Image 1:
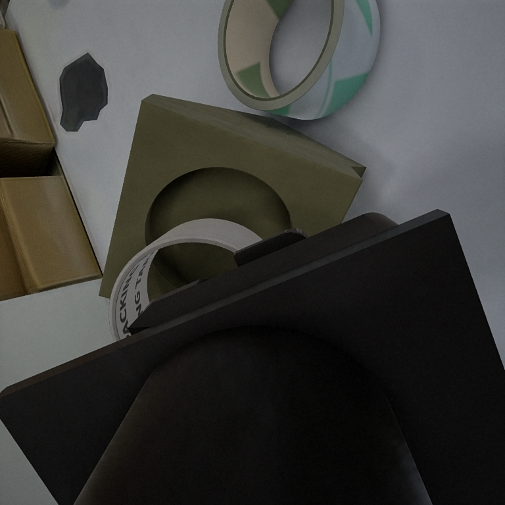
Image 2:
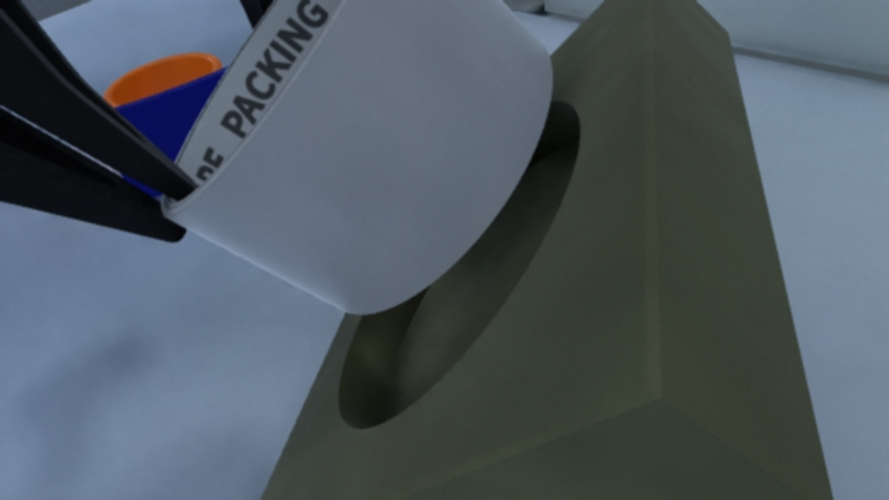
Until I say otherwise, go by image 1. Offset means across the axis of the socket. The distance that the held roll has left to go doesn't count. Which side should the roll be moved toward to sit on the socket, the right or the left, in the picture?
right
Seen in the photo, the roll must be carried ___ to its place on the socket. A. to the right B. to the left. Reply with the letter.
A
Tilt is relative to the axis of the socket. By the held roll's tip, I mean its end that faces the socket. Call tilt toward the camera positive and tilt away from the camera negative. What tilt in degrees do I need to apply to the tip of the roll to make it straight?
+13.4°
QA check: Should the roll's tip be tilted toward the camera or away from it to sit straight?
The tip should be tilted 13.4° toward the camera.
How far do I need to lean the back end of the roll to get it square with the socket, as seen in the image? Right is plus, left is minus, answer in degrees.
7.0°
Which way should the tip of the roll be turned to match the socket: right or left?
Left
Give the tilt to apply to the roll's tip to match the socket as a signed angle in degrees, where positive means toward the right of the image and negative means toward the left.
-7.0°
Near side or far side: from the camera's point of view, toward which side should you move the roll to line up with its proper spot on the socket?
Near side
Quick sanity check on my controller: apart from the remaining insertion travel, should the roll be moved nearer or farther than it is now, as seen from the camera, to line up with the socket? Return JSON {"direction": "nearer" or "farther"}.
{"direction": "nearer"}
